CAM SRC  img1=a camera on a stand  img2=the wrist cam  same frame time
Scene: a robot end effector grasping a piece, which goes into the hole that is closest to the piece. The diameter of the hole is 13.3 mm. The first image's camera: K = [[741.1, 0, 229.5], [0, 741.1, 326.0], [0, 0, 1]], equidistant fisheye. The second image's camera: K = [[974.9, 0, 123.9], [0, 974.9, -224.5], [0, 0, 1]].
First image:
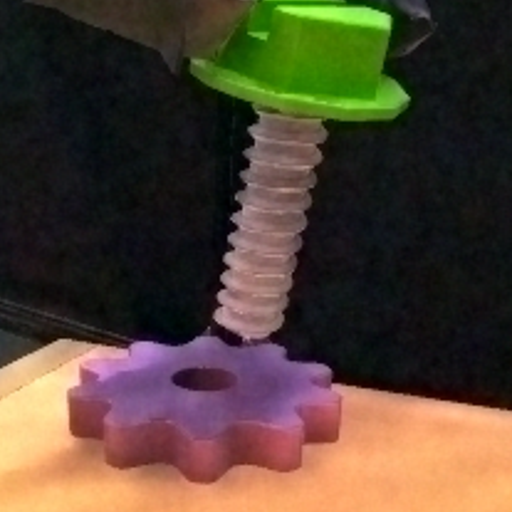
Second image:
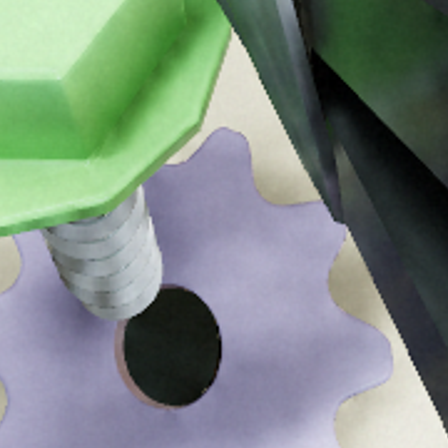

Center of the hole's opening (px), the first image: (205, 378)
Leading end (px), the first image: (242, 324)
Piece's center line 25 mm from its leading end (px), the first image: (268, 202)
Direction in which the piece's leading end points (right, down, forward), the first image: [-0.16, 0.81, 0.56]
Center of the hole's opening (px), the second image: (167, 345)
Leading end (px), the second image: (117, 271)
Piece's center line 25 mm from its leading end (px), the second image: (80, 164)
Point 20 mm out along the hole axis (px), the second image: (148, 344)
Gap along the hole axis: 13 mm
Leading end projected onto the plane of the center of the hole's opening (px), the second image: (131, 278)
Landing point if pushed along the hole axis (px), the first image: (240, 389)
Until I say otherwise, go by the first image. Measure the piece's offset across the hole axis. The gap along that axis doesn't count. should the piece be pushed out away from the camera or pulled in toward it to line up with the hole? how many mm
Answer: pushed out away from the camera, 5 mm
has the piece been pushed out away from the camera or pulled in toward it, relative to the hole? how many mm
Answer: pulled in toward the camera, 5 mm
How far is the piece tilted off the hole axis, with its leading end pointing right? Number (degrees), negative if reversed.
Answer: -8
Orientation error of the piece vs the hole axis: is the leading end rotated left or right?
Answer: Left
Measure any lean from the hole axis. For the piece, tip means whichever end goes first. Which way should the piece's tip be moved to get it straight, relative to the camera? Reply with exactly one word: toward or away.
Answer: toward
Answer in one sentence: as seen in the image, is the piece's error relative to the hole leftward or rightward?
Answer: Its error is rightward.
